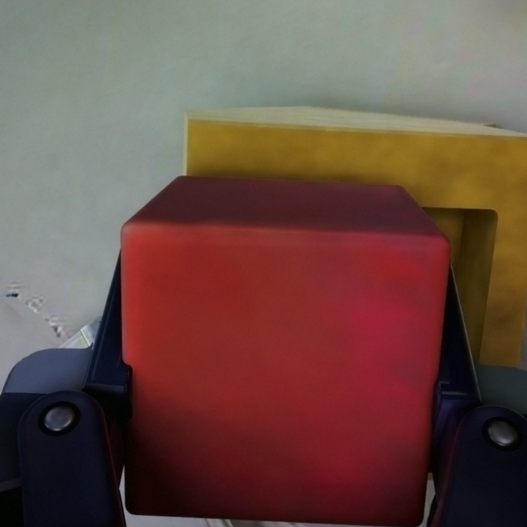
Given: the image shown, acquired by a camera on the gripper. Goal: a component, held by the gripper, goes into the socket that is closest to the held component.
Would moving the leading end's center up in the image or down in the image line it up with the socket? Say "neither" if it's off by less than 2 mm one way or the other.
down
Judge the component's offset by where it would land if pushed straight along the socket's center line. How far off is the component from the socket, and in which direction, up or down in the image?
12.4 mm up
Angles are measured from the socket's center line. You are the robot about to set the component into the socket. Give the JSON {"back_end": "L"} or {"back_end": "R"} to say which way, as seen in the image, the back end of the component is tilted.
{"back_end": "L"}
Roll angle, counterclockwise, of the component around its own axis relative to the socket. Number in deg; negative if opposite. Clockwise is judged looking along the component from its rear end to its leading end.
1
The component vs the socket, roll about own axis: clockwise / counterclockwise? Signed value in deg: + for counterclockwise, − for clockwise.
1
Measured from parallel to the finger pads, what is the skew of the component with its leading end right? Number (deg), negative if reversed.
2
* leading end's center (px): (285, 289)
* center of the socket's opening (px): (382, 313)
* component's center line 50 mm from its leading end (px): (279, 385)
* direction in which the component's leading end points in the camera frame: [0.01, -0.25, 0.97]
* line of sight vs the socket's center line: 25 degrees
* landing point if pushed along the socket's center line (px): (275, 271)
